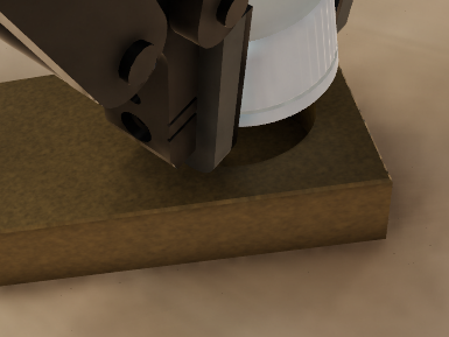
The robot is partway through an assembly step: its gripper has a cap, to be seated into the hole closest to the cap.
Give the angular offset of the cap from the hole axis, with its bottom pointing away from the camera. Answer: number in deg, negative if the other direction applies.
+7

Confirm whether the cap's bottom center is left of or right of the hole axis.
right

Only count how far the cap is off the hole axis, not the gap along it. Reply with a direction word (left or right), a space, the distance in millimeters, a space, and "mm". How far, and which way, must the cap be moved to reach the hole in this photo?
left 4.3 mm

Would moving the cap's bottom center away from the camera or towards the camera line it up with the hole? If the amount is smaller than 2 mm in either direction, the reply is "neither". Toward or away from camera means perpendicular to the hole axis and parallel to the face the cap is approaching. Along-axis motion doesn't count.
away

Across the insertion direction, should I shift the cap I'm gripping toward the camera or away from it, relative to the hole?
I should shift it away from the camera.

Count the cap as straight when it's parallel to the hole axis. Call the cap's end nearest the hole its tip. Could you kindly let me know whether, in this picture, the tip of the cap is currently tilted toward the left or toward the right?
The tip is tilted toward the right.

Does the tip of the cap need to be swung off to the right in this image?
No.
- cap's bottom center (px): (251, 68)
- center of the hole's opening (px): (231, 112)
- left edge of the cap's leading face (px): (170, 81)
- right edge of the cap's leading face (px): (337, 54)
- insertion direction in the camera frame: [0.18, 0.73, 0.66]
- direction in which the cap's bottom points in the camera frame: [0.27, 0.64, 0.72]
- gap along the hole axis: 12.1 mm
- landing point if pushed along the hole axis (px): (254, 120)
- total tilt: 8 deg
